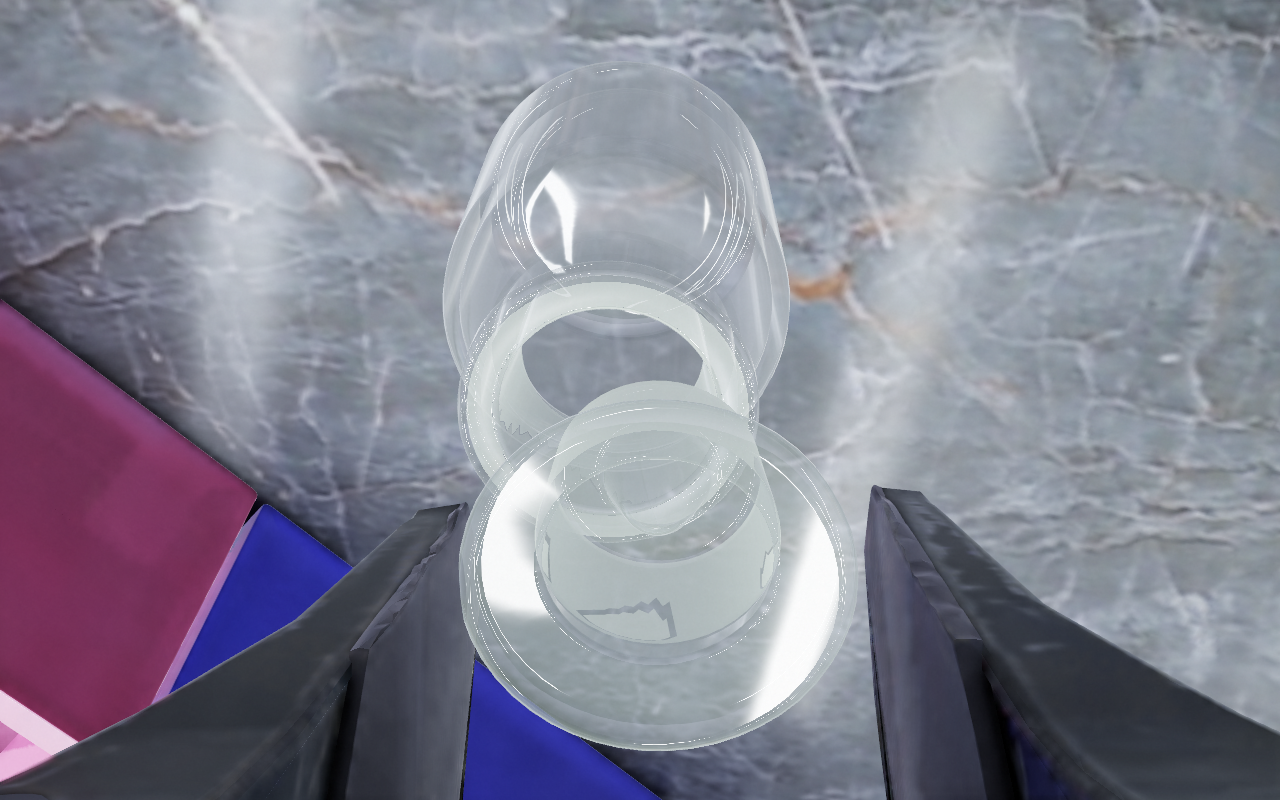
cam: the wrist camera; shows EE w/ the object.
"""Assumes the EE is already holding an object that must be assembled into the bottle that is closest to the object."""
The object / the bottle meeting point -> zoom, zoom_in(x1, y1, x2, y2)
zoom_in(450, 260, 930, 740)
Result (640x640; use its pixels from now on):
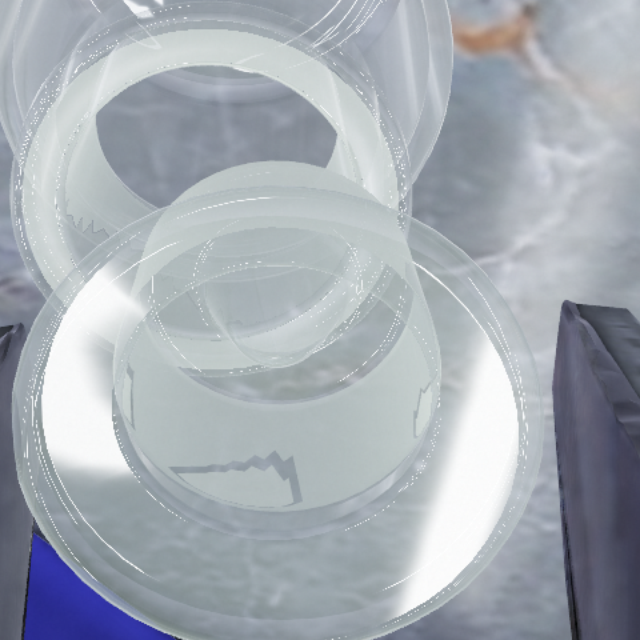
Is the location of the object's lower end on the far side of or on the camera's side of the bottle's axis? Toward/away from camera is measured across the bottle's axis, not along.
far side
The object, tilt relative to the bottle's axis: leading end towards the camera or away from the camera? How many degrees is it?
0 deg
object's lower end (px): (276, 286)
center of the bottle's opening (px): (211, 204)
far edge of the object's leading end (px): (270, 405)
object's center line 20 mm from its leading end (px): (277, 416)
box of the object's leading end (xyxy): [137, 159, 415, 405]
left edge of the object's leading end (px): (137, 280)
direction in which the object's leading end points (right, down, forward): [0.01, -0.43, 0.91]
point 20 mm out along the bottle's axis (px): (202, 318)
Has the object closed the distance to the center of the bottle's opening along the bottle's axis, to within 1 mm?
no
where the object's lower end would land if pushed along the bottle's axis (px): (277, 240)
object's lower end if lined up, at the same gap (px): (207, 249)
